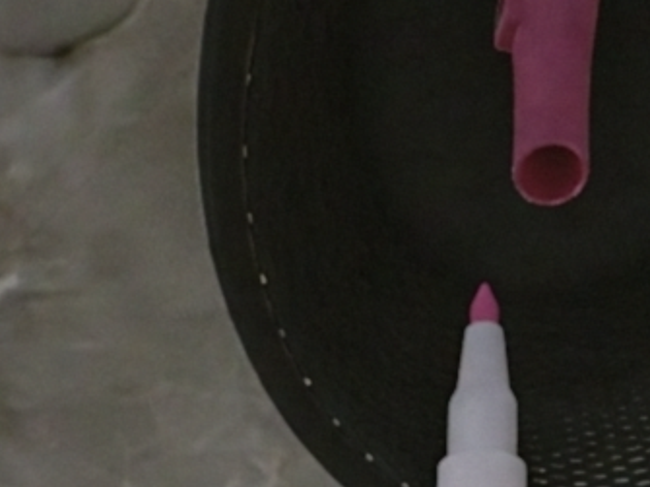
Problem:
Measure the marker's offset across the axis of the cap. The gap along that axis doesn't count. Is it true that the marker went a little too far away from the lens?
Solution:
No
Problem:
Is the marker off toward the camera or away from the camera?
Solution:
toward the camera
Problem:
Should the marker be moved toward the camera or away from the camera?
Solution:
away from the camera
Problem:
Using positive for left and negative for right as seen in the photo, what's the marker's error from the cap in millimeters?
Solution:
+8.5 mm
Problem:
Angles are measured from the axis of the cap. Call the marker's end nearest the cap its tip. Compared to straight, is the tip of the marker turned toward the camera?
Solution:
Yes
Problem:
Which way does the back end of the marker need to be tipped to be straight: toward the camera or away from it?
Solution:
The back end needs to be tipped toward the camera.
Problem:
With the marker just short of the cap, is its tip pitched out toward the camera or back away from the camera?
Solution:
Out toward the camera
